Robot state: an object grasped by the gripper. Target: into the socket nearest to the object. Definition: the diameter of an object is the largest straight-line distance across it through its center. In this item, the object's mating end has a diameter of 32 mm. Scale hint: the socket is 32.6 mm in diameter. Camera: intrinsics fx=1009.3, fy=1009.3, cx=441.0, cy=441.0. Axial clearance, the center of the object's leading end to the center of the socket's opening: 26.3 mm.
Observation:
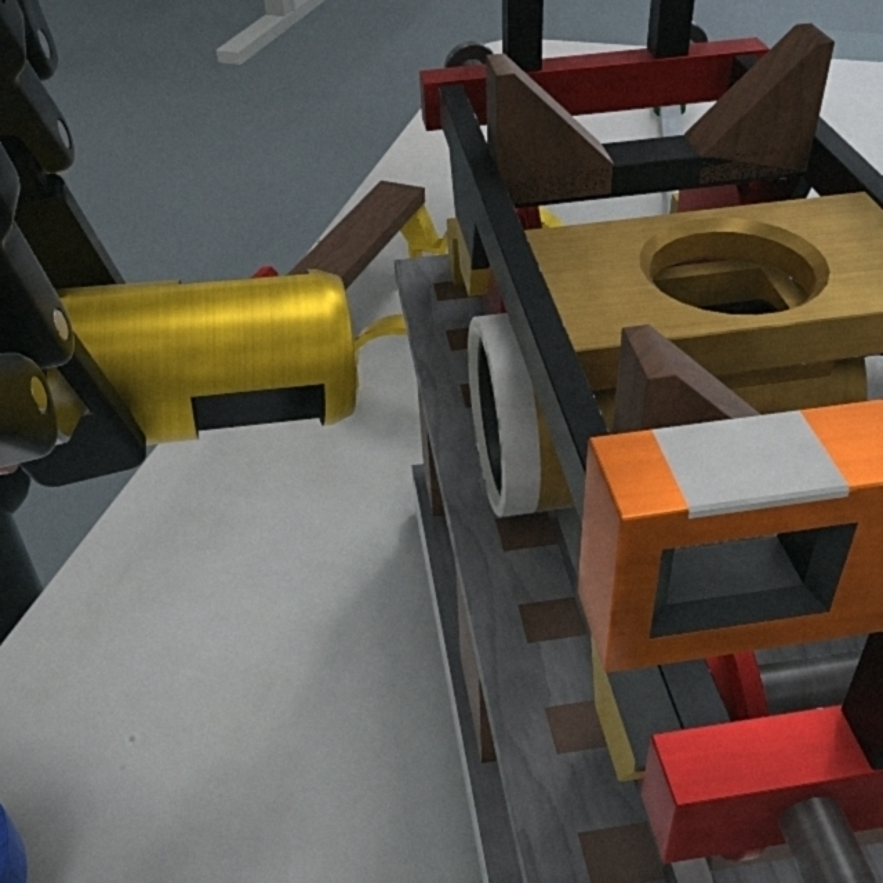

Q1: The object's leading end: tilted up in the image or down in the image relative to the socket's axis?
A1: Down
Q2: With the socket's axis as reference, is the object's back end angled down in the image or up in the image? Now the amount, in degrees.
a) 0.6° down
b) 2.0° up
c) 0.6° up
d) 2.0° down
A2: b
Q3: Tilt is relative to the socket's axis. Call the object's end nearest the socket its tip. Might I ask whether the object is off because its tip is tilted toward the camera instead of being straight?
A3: No
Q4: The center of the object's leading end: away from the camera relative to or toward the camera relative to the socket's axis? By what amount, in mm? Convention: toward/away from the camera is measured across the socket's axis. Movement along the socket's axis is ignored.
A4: Unclear from this view: probably between 2.0 mm toward and 8.0 mm away. A closer look or another angle would help.
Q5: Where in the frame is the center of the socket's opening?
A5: x=486, y=416
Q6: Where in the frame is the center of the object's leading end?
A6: x=345, y=345
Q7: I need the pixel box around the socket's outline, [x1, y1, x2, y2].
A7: [471, 331, 502, 500]
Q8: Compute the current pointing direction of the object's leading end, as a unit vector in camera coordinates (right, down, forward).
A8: [0.97, -0.11, 0.20]
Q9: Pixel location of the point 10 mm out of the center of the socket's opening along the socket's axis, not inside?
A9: x=437, y=423
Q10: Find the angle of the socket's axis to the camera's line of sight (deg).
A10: 83.2°
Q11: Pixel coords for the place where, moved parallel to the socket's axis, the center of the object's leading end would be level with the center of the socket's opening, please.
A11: x=471, y=328
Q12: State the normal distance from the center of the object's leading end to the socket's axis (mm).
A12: 19.0 mm
